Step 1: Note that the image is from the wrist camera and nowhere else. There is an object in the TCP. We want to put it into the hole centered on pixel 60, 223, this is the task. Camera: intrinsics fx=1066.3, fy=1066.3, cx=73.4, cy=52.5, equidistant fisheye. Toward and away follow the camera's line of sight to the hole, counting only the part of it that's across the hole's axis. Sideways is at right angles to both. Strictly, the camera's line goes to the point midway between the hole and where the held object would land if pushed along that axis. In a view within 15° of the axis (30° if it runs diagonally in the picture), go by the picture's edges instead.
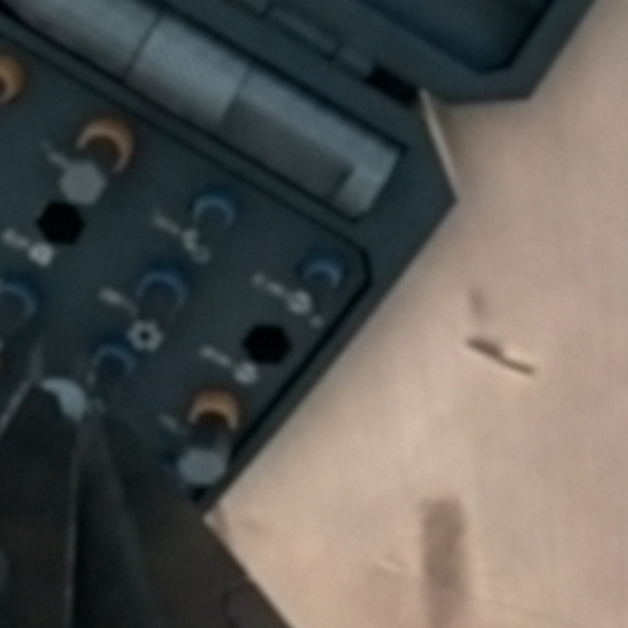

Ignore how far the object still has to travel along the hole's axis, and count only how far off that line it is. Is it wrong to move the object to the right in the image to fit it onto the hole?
Yes

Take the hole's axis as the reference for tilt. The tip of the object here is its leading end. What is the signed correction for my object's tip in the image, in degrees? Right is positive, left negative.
15°

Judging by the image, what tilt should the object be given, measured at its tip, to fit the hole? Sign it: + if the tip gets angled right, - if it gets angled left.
15°

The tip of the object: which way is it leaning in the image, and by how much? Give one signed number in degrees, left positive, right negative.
15°
